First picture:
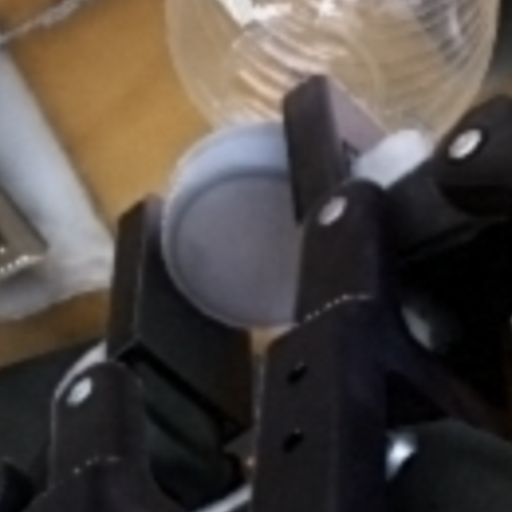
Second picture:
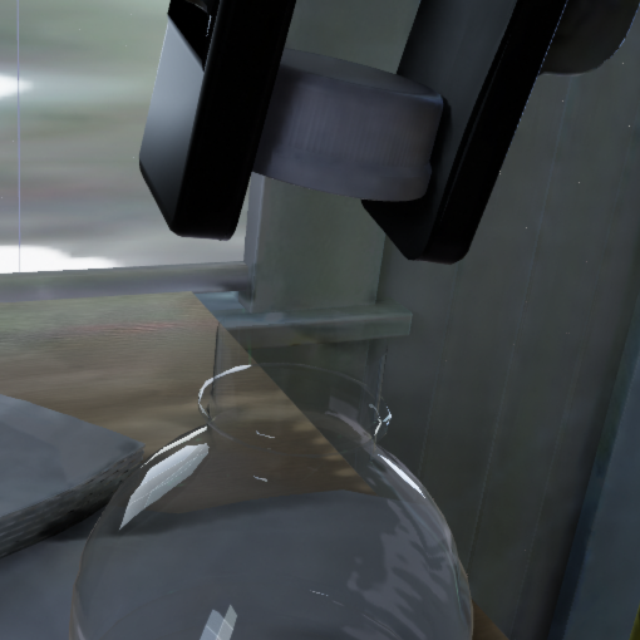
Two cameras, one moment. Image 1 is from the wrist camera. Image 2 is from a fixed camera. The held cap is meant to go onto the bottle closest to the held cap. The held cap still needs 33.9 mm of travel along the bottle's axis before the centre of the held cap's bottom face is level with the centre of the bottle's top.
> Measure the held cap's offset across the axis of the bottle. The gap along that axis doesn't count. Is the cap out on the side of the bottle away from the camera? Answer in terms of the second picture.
No

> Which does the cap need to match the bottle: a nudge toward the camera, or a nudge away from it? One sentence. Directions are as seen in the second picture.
It needs a nudge away from the camera.

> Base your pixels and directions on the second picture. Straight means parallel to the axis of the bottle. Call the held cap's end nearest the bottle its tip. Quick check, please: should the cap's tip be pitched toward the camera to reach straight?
No

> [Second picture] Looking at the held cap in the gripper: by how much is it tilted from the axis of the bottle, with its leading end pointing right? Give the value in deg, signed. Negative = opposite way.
-7

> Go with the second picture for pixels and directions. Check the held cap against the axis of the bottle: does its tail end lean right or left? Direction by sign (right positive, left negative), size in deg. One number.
7
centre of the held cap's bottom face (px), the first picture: [265, 210]
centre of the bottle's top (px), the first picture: [301, 97]
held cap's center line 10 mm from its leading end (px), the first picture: [261, 242]
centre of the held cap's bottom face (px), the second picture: [316, 165]
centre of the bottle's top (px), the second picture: [295, 398]
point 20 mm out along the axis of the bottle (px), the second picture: [311, 265]
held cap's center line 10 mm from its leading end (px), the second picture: [335, 86]
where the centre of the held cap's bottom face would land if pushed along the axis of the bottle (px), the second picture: [289, 404]
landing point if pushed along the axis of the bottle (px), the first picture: [300, 109]

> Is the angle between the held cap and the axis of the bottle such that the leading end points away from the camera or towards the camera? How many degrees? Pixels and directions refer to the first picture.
away, 6 deg

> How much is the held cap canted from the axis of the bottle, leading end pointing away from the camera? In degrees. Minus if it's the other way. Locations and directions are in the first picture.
6
